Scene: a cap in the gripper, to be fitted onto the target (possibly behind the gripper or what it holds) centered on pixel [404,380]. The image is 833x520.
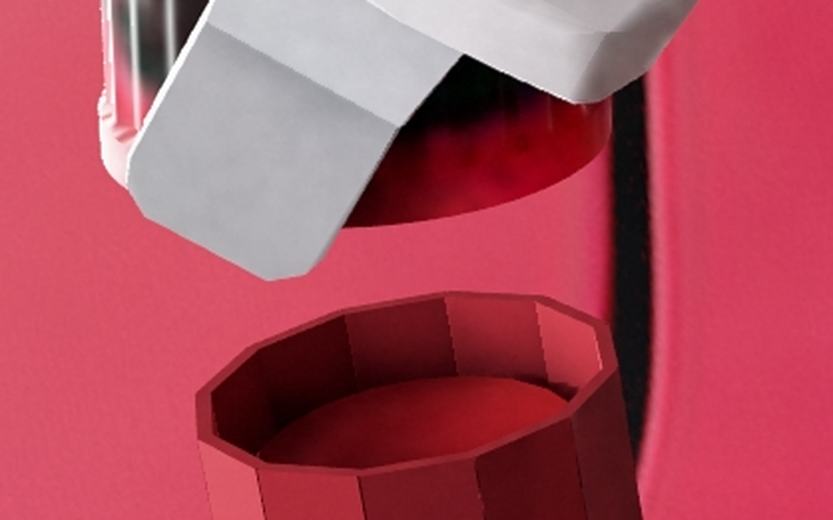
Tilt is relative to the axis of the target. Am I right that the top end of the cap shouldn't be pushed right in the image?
Yes
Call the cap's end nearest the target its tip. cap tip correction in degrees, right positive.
6
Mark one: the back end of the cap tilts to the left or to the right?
right
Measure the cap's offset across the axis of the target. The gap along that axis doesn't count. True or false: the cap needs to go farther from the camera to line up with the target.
False
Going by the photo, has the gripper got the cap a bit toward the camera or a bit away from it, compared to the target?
A bit away from the camera, 1.6 mm.
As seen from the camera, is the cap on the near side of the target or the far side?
far
